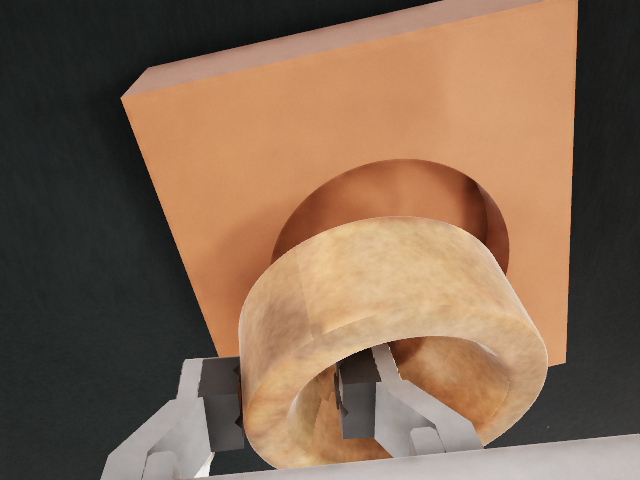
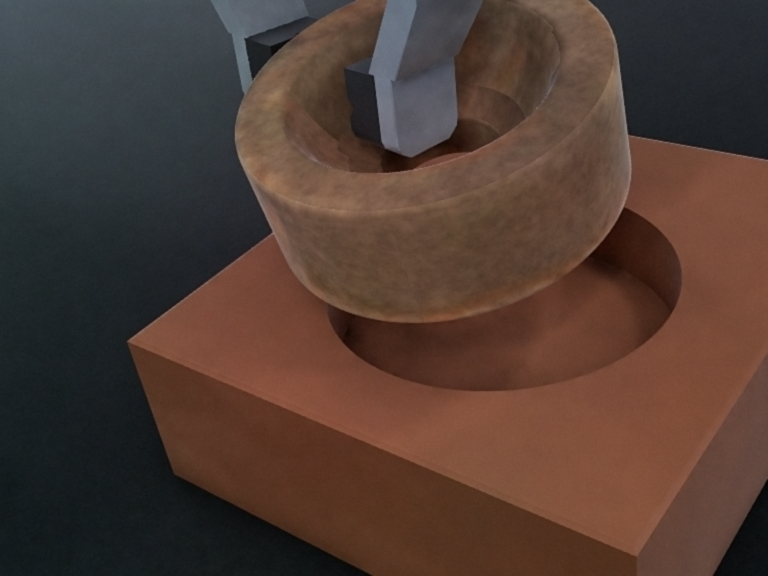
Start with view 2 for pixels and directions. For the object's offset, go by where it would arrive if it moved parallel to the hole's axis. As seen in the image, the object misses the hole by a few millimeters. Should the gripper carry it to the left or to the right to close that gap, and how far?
To the right, 9 mm

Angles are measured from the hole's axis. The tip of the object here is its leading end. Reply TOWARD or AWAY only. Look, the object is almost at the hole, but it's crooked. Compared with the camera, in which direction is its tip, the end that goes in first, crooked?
AWAY

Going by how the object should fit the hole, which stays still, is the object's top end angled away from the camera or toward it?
The top end is angled 10.7 degrees toward the camera.

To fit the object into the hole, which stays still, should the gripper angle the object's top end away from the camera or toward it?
Angle the top end 10.7 degrees away from the camera.

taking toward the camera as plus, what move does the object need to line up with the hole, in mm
+6 mm

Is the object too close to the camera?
No.

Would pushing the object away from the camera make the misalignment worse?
Yes

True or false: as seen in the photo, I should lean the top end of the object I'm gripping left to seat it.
False

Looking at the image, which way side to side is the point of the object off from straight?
Right
